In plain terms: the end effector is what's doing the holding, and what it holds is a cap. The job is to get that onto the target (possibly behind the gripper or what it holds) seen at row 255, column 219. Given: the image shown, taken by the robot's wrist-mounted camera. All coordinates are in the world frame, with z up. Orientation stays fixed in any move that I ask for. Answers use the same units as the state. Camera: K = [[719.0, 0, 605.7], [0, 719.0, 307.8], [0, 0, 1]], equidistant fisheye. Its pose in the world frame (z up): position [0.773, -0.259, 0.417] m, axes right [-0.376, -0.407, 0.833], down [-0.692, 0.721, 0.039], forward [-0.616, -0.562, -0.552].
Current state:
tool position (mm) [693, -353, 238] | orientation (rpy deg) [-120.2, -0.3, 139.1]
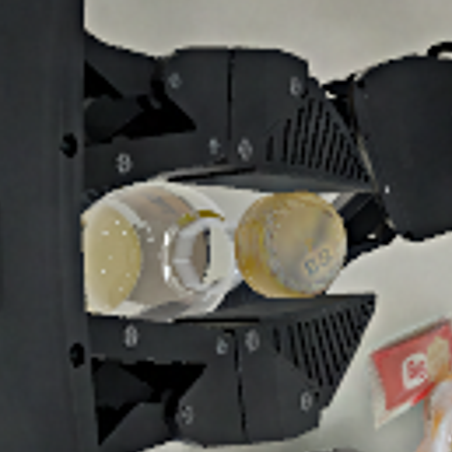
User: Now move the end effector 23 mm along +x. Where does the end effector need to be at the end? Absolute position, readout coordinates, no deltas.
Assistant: [716, -353, 238]
